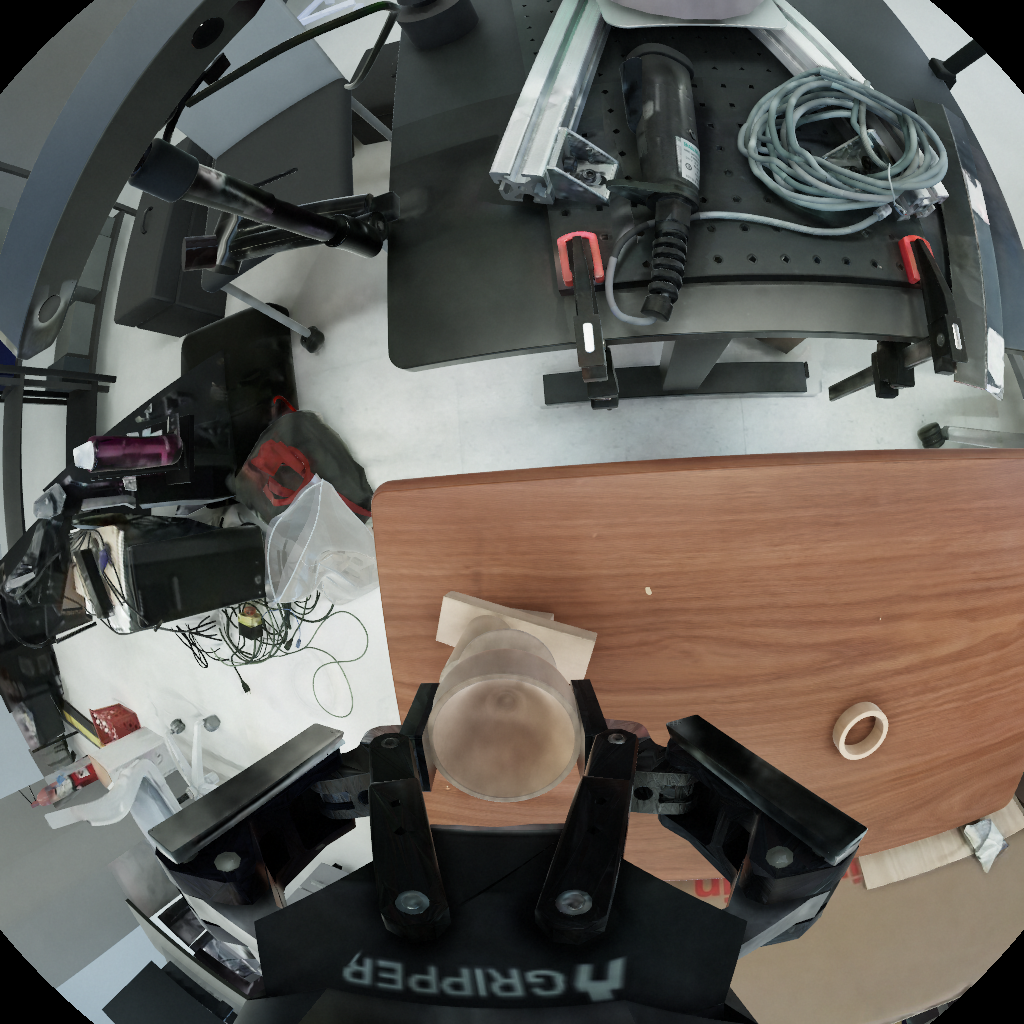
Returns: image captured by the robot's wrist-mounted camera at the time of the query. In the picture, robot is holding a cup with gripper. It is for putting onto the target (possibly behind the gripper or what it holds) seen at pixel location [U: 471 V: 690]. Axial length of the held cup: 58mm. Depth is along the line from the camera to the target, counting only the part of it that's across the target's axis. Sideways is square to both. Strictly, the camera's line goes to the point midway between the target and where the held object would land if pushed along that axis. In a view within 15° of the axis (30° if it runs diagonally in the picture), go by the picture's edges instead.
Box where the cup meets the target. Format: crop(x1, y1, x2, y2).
crop(340, 490, 640, 790)
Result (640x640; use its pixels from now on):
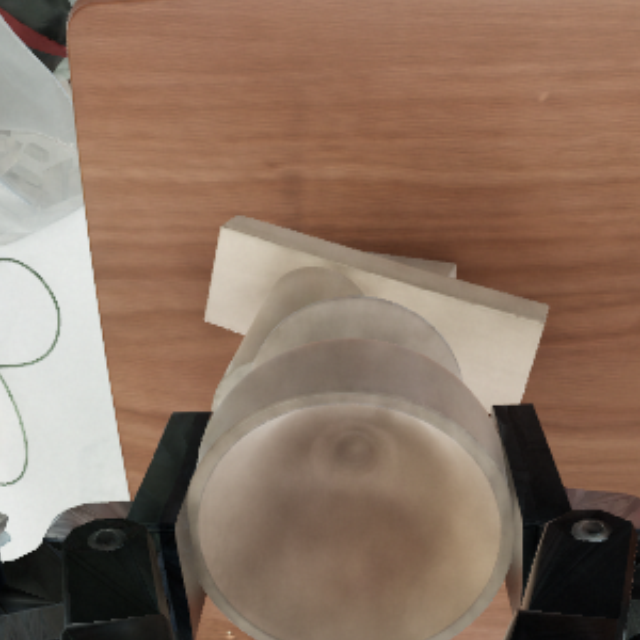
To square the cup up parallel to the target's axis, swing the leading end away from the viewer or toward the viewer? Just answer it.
Toward
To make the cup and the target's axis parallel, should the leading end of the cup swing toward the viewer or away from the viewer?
Toward
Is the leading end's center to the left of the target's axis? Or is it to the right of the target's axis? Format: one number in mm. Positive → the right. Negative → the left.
8.4
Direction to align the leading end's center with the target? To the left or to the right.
Left
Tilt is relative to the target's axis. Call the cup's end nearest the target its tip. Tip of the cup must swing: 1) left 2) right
2
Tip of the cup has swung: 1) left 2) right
1
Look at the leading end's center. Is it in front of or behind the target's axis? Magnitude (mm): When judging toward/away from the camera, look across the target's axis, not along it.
20.7 mm in front
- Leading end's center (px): (356, 393)
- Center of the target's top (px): (279, 427)
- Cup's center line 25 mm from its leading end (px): (353, 446)
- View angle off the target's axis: 34°
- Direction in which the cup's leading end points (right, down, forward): [0.01, -0.02, 1.00]
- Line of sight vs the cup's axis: 21°
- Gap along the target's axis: 5.6 mm
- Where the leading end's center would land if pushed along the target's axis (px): (363, 382)
